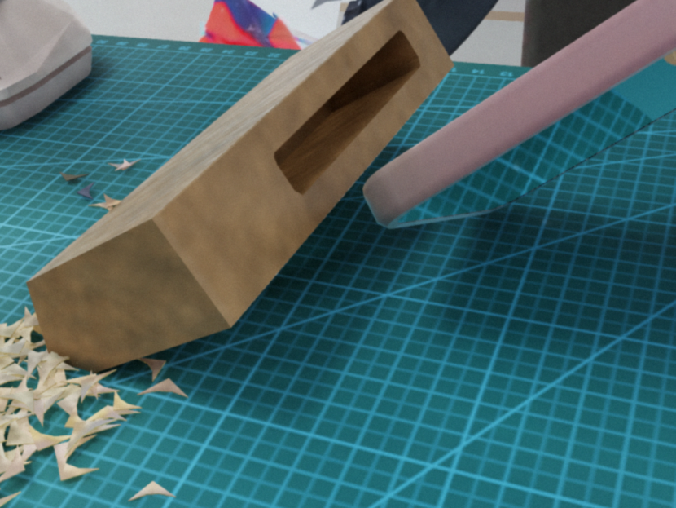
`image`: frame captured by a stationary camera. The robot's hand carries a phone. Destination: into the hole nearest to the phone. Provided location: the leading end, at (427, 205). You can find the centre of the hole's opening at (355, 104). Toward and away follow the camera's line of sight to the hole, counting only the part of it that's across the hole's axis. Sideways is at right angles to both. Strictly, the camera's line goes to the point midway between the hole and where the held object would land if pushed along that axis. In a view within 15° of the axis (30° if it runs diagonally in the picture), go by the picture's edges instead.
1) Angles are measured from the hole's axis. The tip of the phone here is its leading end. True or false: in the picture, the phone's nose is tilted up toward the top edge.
False

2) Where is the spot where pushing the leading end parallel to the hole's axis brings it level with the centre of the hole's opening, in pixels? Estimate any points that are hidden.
(403, 214)

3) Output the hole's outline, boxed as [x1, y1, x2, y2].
[271, 28, 422, 198]

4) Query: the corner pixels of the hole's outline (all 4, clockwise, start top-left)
(271, 155), (401, 28), (422, 64), (299, 198)

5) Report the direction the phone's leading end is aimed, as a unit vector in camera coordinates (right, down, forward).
[-0.70, 0.43, 0.57]

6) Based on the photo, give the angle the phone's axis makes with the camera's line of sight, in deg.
66.5

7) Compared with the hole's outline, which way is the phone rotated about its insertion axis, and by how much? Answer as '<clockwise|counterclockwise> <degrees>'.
clockwise 25.4

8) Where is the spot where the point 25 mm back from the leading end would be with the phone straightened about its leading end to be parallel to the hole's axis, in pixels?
(515, 170)

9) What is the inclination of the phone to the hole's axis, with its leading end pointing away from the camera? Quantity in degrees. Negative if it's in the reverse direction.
-9.5

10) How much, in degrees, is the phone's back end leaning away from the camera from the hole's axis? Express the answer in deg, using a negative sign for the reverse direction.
9.5

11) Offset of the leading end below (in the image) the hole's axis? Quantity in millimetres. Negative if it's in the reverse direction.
29.9

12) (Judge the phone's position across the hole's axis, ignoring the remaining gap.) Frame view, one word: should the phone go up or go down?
up
